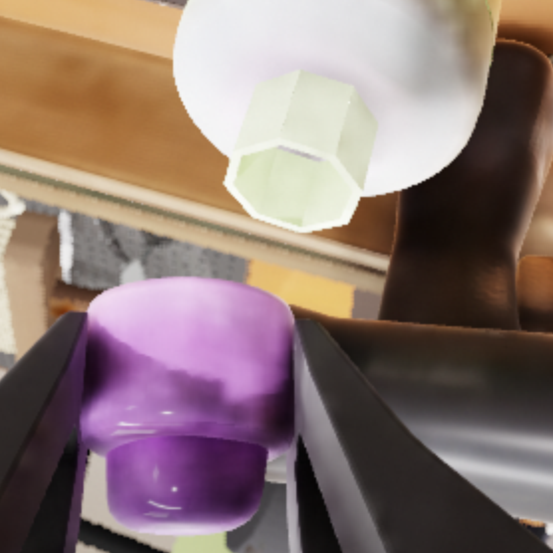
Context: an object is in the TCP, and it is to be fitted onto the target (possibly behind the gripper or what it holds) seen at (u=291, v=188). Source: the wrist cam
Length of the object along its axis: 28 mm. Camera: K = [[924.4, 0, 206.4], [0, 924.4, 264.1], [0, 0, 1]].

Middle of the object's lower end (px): (190, 313)
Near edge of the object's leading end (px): (204, 273)
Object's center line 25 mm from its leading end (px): (186, 505)
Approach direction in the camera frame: [0.28, -0.79, 0.54]
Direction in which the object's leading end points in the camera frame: [0.01, -0.92, 0.39]
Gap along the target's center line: 30.8 mm
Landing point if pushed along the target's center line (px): (248, 145)
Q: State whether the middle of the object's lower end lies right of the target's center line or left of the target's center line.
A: Left
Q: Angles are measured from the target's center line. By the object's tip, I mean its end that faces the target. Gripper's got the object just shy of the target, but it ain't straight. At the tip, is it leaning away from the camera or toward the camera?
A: Toward
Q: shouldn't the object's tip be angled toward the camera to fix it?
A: no
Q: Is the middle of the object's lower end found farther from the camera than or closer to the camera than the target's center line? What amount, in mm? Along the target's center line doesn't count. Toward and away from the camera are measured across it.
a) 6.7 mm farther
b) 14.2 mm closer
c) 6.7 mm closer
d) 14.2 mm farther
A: c
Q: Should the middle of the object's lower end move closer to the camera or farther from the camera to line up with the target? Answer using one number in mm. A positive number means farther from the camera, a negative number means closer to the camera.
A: 6.7
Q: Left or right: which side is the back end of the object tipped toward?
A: Right
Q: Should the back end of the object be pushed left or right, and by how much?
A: Left, 17°
